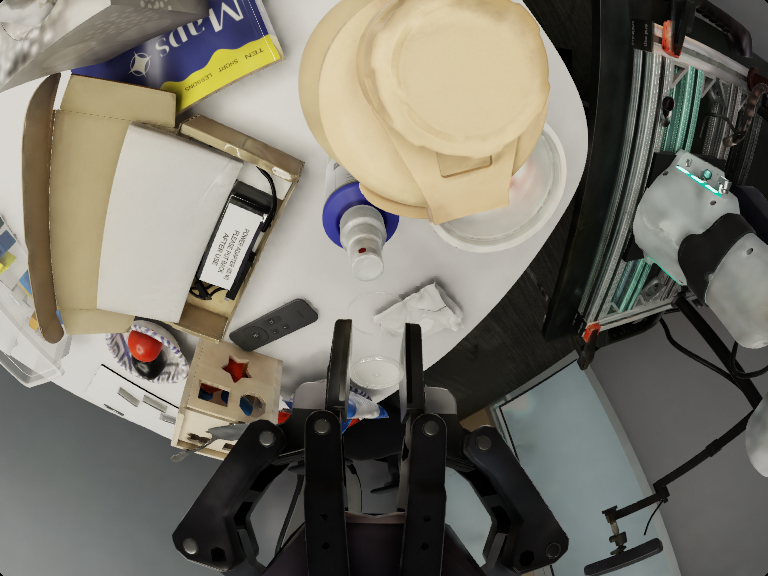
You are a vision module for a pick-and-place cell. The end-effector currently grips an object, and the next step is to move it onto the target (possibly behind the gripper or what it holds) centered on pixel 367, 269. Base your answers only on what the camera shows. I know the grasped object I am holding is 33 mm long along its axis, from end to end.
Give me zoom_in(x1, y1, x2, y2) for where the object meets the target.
zoom_in(290, 200, 490, 400)
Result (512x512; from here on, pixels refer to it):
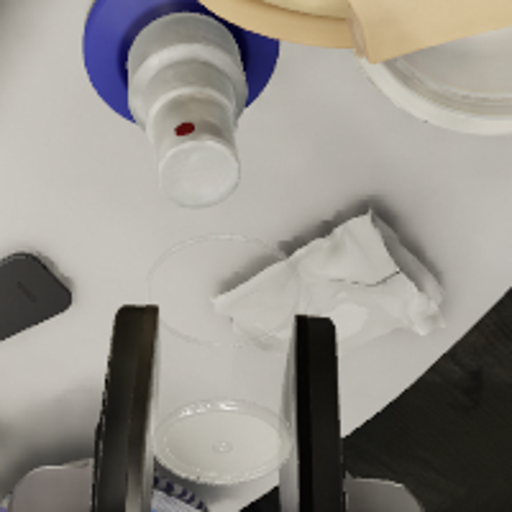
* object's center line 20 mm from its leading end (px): x=222, y=380
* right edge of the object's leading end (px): x=302, y=286
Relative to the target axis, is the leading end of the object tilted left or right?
right
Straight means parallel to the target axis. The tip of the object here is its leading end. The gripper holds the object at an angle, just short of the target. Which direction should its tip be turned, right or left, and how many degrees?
Left, 6 degrees
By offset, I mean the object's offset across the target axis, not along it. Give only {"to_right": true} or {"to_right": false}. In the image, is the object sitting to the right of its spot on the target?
{"to_right": true}
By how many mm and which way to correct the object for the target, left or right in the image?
1.6 mm left
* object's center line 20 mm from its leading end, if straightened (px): x=236, y=381
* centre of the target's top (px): x=198, y=177
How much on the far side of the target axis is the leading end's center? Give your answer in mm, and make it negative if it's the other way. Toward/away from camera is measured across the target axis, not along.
0.5
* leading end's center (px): x=223, y=292
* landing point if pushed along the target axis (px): x=206, y=177
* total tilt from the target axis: 6°
